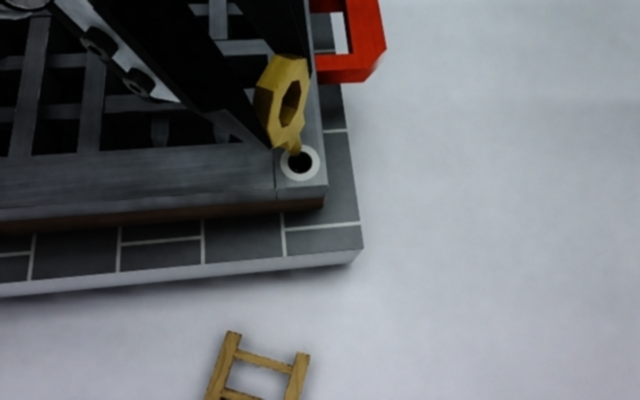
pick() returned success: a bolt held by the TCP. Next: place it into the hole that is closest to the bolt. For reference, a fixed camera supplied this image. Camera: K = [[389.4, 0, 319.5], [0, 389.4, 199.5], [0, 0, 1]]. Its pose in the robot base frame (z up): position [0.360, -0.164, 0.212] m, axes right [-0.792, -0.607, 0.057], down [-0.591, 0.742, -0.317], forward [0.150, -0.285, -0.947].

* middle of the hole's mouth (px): (300, 162)
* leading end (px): (295, 152)
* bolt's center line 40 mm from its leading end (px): (277, 85)
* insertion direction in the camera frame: [-0.06, 0.32, 0.95]
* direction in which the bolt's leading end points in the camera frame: [0.06, 0.36, 0.93]
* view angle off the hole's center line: 24°
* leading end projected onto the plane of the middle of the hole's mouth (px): (295, 154)
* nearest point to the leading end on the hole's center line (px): (300, 160)

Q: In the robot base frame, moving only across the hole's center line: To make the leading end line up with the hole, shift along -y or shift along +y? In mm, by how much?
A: +y, 1 mm

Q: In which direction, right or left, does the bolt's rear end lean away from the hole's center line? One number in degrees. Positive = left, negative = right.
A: 7

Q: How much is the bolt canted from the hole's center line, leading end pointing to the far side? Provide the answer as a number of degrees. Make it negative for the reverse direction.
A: -3

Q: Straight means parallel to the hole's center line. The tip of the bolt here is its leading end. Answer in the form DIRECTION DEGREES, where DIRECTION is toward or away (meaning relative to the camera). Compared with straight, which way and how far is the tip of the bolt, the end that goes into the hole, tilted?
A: toward 3

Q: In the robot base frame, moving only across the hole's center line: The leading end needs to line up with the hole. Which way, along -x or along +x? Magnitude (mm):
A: -x, 4 mm

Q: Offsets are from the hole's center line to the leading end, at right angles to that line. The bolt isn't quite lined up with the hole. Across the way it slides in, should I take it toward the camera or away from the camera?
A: toward

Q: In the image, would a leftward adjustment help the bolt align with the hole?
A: No

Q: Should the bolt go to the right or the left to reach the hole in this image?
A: The right

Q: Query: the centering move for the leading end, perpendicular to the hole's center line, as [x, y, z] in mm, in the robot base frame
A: [-3.6, 1.5, 0.0]

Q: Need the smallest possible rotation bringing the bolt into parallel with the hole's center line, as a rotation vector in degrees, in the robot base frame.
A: [2, -7, 0]

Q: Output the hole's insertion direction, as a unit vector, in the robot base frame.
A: [0.00, 0.00, -1.00]
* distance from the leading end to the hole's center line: 4 mm
